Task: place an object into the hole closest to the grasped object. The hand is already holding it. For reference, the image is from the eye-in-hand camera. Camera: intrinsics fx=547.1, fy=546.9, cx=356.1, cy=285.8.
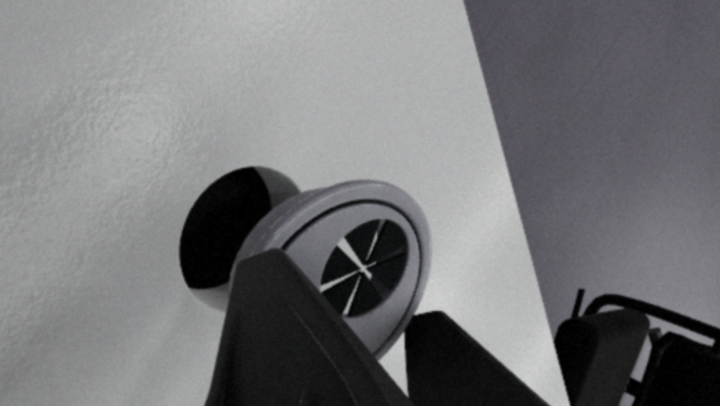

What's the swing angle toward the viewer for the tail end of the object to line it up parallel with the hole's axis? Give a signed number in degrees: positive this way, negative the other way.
-1
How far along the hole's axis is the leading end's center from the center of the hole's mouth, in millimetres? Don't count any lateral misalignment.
49.9 mm
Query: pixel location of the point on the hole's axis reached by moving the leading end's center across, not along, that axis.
x=348, y=293
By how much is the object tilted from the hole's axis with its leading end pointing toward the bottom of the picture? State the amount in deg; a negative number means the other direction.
-8
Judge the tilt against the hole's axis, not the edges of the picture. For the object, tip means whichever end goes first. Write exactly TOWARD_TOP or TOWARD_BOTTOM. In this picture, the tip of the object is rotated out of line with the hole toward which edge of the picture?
TOWARD_TOP
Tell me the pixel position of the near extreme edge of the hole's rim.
x=190, y=211
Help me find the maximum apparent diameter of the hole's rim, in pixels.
153
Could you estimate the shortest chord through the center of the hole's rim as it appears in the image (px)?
122
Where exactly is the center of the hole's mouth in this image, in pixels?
x=250, y=242
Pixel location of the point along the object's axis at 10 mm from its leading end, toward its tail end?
x=332, y=291
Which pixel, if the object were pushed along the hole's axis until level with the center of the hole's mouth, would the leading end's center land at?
x=211, y=221
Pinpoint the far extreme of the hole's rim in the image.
x=299, y=268
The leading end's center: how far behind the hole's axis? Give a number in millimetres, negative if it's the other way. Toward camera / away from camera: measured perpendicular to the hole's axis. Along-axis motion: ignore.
-17.6
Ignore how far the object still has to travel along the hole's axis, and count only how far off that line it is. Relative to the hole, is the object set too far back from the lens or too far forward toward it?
Too far forward toward the lens, 17.6 mm.
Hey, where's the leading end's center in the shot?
x=310, y=273
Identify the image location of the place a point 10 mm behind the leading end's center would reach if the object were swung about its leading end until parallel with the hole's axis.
x=335, y=286
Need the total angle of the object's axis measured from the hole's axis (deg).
8
